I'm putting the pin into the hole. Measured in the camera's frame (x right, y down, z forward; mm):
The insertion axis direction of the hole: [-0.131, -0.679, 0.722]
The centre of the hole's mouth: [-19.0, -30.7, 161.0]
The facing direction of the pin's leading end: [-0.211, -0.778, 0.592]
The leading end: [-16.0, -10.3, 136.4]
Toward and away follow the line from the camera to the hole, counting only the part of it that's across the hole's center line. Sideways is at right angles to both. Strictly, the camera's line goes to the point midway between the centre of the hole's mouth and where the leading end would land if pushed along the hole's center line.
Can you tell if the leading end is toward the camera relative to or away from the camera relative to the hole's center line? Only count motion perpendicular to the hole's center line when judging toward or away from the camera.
Toward
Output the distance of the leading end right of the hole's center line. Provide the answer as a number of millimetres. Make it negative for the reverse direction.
-1.2
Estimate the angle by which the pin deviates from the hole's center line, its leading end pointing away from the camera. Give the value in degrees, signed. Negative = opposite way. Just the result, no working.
-9
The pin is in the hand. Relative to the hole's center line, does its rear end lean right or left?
Right
